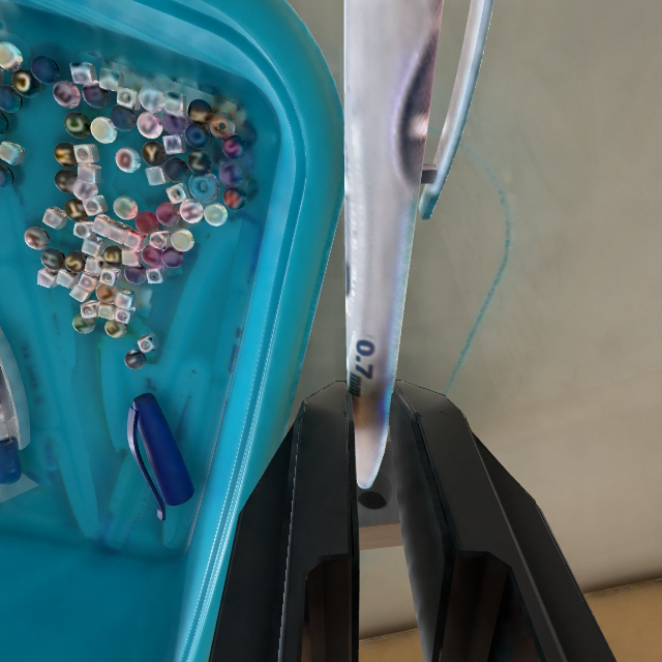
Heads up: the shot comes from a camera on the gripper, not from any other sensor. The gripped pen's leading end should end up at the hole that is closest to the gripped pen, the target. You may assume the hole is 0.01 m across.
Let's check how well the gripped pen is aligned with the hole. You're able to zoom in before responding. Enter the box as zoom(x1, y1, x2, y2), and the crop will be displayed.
zoom(300, 410, 420, 530)
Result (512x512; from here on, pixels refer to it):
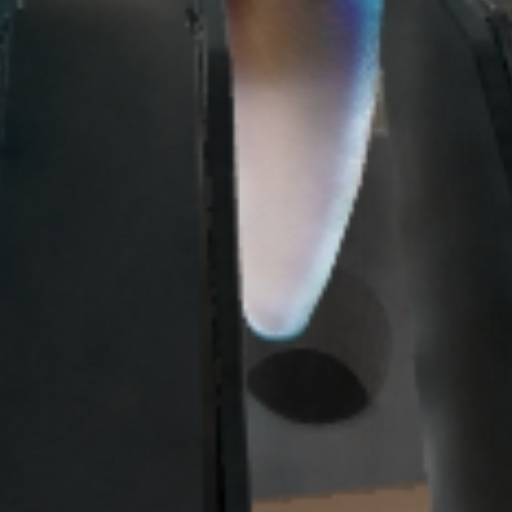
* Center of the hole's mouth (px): (312, 341)
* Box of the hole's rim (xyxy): [232, 261, 393, 425]
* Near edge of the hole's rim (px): (305, 424)
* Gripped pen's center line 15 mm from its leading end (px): (286, 177)
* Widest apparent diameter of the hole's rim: 166 px
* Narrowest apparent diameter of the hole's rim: 158 px
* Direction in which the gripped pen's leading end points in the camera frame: [0.01, 0.74, 0.68]
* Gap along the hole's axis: 3.9 mm
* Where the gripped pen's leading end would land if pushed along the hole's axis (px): (275, 335)
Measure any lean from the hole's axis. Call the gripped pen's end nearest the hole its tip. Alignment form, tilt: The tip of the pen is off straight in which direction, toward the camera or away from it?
The tip is off straight by 13.5° toward the camera.
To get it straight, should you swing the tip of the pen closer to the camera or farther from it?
farther
